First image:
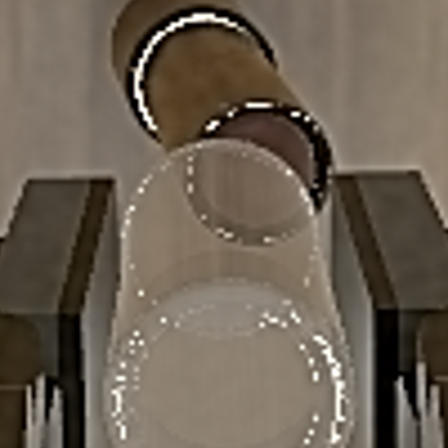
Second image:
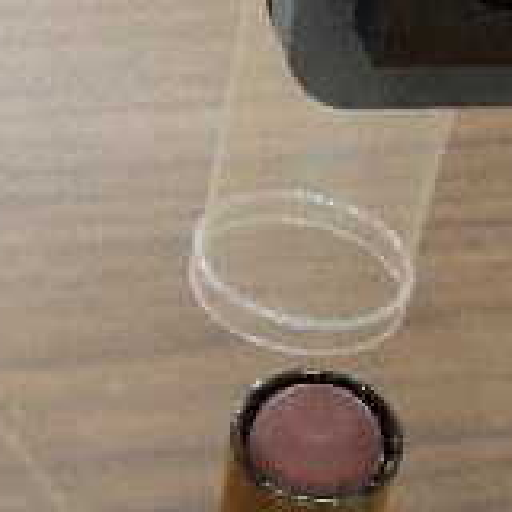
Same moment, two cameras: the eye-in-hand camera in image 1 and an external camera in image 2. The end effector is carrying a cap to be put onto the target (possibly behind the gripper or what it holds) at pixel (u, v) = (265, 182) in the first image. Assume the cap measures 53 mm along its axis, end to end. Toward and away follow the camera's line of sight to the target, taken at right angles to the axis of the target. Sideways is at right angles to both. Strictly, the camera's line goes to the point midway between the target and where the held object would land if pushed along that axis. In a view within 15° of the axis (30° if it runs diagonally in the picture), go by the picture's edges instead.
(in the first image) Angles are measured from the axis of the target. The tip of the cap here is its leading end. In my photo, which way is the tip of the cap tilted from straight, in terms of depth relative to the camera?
Away from the camera
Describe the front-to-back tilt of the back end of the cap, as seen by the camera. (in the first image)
Leaning toward the camera
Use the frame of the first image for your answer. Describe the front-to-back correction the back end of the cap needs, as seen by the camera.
Leaning away from the camera
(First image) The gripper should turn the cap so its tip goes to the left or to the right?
So the tip goes to the left.
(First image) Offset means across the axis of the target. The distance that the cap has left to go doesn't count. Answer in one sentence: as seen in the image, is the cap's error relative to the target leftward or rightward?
Its error is leftward.
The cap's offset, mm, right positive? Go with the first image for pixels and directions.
-6.2 mm
